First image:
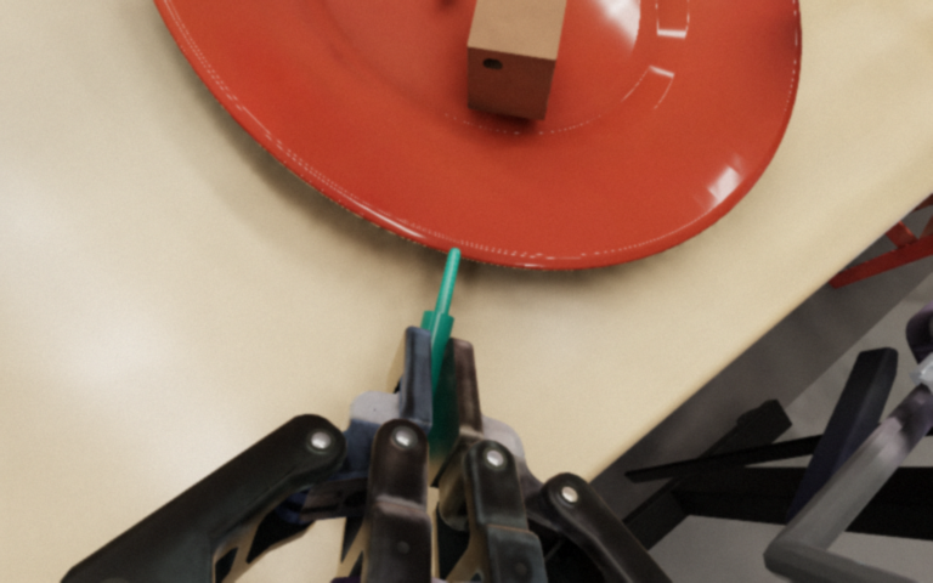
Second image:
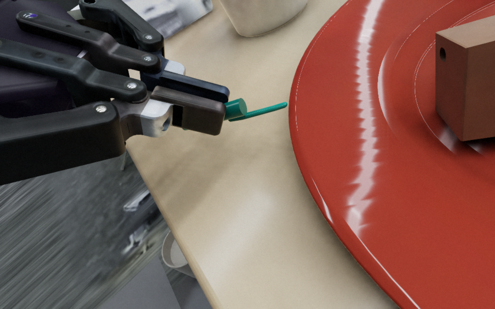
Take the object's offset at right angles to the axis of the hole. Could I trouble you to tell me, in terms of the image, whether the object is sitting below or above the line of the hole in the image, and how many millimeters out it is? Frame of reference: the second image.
Below, 4.6 mm
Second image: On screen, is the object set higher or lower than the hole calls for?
lower
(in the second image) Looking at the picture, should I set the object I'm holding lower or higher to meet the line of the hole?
higher
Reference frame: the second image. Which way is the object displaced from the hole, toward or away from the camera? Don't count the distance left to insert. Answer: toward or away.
away
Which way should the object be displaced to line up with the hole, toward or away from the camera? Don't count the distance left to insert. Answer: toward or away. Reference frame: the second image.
toward
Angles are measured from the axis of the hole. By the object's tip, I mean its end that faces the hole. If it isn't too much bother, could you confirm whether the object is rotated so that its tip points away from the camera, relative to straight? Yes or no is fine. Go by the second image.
No
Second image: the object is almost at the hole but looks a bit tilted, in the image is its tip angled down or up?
its tip is angled up.
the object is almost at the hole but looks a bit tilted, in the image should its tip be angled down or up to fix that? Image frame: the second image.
its tip should be angled down.
